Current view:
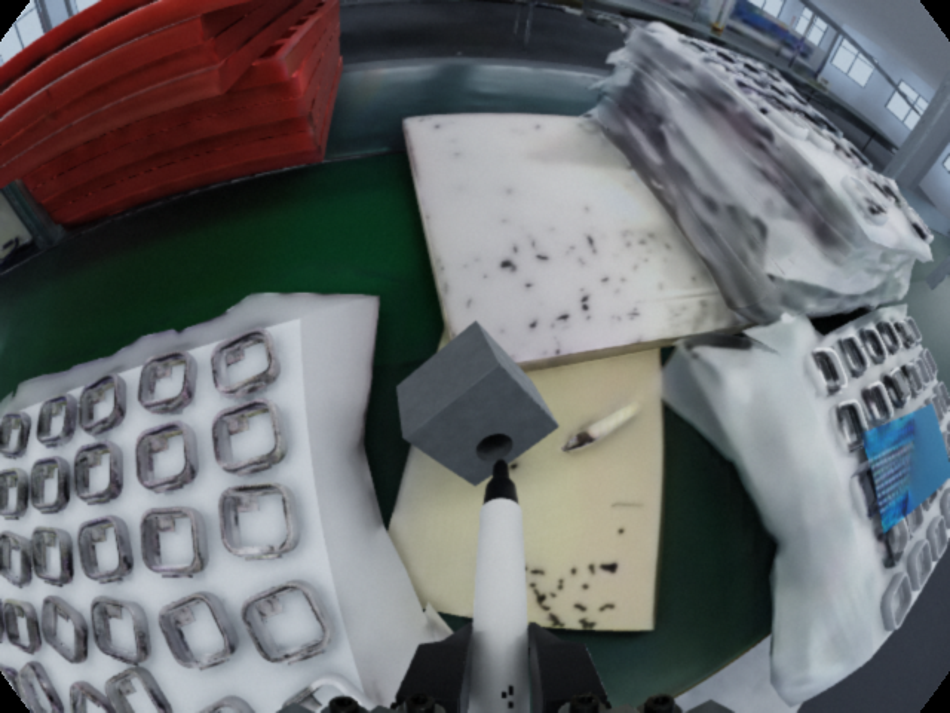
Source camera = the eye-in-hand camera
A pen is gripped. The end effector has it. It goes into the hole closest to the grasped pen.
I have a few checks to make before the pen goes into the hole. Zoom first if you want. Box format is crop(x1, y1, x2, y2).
crop(450, 410, 610, 570)
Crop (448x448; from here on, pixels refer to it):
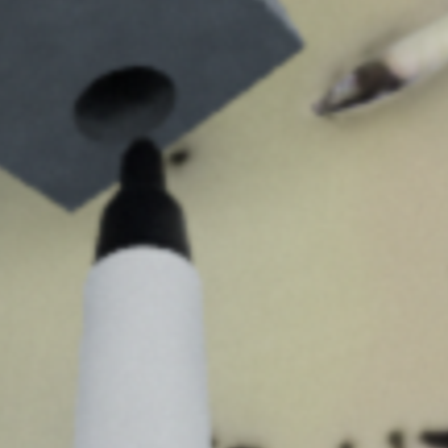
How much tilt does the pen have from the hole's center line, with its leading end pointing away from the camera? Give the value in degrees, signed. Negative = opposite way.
11.0
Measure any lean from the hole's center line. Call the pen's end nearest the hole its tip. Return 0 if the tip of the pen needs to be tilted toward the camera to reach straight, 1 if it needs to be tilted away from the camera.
0
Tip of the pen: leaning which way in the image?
Right
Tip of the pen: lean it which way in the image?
Left
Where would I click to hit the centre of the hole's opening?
[125, 106]
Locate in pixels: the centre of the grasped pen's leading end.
[142, 142]
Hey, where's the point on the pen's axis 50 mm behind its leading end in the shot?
[142, 378]
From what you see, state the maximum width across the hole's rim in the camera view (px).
107 px
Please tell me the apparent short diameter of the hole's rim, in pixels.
71 px
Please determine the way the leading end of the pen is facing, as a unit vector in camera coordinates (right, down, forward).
[0.05, -0.43, 0.90]
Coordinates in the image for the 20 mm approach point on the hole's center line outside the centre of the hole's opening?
[157, 189]
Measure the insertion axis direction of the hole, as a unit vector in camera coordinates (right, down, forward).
[-0.23, -0.51, 0.83]
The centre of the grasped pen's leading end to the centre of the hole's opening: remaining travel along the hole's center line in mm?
11 mm
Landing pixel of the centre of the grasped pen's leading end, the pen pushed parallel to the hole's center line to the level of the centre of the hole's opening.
[125, 98]
